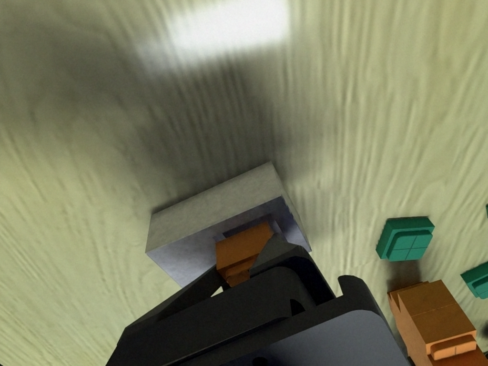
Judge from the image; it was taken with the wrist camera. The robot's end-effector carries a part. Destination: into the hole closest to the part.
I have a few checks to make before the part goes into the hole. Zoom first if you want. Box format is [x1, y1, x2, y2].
[160, 180, 330, 350]
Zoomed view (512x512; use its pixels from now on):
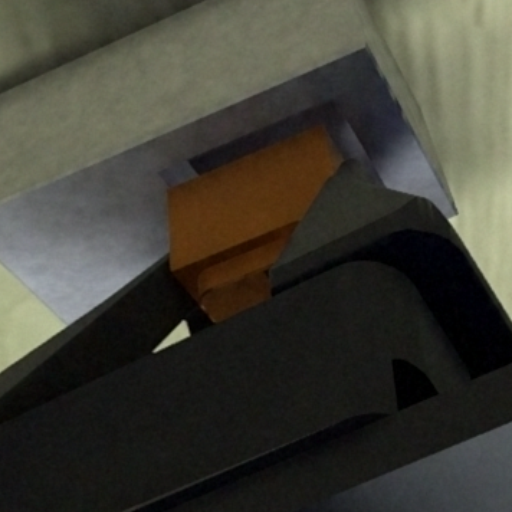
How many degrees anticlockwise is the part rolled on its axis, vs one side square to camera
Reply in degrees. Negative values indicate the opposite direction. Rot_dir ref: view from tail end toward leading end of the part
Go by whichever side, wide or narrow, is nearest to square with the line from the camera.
18
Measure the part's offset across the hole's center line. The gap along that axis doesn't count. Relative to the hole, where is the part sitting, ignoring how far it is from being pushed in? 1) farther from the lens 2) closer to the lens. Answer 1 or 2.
1
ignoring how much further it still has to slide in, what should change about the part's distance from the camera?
make it closer
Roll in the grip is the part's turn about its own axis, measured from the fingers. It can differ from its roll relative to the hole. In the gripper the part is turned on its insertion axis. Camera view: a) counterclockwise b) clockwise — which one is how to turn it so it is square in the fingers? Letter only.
a
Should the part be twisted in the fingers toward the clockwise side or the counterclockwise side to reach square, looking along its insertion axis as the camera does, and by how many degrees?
the counterclockwise side, 5 degrees
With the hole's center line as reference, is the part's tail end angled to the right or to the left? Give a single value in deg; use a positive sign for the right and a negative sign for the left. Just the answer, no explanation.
0
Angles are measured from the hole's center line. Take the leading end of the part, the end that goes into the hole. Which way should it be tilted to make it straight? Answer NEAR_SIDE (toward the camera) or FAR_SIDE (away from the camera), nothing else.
NEAR_SIDE
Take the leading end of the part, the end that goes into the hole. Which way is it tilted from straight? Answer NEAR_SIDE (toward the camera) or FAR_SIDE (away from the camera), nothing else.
FAR_SIDE
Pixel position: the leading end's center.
(278, 209)
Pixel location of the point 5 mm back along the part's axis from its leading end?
(282, 228)
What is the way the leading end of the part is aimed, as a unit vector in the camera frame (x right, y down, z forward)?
[-0.11, -0.58, 0.81]
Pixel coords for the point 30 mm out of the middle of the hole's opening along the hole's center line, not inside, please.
(308, 327)
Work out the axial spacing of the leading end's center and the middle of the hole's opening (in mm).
2
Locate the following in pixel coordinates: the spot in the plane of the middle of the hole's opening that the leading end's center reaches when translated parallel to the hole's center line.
(277, 202)
